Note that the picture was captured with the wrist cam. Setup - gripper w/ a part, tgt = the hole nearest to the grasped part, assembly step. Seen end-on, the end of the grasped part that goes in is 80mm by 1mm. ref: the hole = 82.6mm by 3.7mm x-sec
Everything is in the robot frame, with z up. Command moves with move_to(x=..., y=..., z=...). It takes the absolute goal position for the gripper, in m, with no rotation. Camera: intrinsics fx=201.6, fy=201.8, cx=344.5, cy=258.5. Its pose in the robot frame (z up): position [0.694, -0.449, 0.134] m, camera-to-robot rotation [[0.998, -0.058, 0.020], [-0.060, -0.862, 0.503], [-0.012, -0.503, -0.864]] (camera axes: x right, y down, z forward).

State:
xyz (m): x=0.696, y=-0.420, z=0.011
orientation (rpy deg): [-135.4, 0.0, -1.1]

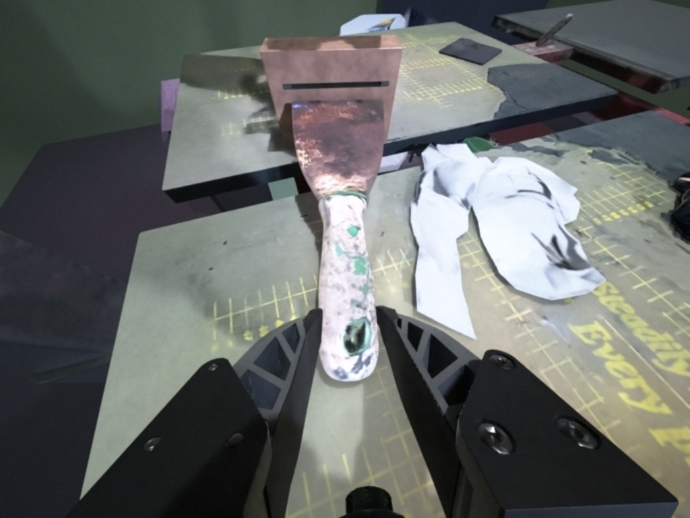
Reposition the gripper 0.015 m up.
move_to(x=0.696, y=-0.420, z=0.026)
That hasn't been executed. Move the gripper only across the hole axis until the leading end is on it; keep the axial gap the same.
move_to(x=0.696, y=-0.420, z=0.014)
